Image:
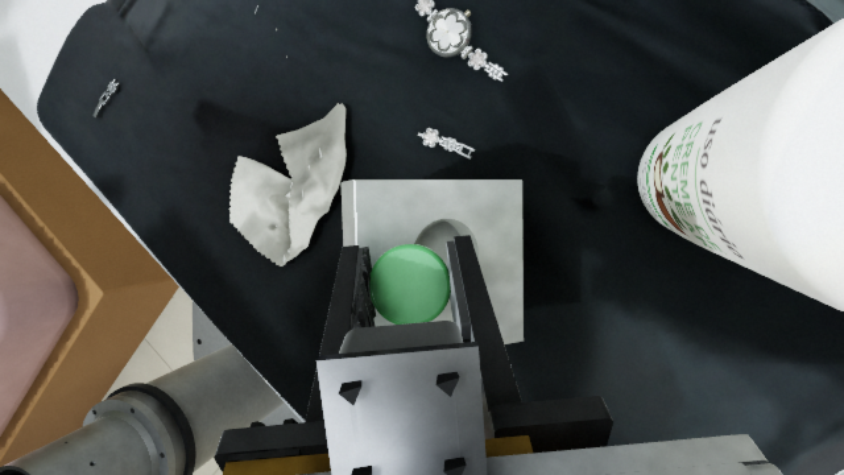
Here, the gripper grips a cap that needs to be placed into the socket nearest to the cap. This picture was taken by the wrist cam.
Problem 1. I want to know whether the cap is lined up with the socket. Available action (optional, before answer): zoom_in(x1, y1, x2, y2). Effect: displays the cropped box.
zoom_in(240, 140, 490, 390)
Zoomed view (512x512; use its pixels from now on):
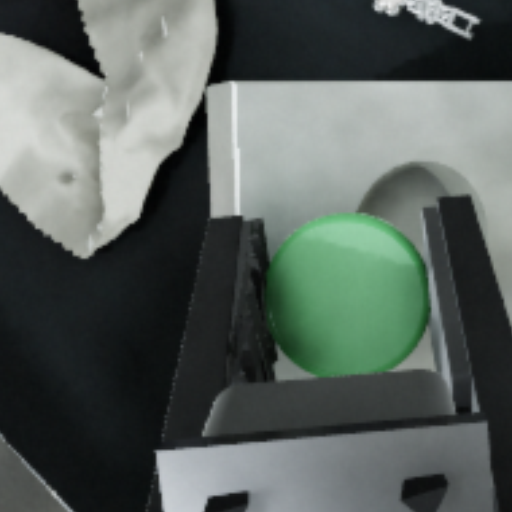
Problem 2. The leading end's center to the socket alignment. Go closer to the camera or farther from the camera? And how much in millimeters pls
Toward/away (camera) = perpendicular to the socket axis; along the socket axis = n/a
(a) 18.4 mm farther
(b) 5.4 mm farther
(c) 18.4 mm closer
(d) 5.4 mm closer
a
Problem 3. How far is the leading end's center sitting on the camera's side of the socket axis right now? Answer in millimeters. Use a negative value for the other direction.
18.4
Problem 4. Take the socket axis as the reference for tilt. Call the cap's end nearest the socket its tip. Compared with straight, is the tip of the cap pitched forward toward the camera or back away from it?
The tip is pitched back away from the camera.
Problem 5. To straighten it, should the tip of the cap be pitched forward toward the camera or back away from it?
The tip should be pitched forward toward the camera.
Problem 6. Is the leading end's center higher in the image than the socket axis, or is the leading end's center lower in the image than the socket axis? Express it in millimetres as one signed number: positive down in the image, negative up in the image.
15.3
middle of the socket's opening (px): (422, 236)
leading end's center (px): (351, 287)
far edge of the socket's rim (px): (484, 255)
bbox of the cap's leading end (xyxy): [277, 212, 426, 362]
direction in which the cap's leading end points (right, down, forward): [0.01, 0.02, 1.00]
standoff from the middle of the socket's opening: 10.5 mm
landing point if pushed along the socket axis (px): (334, 280)
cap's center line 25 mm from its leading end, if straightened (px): (402, 306)
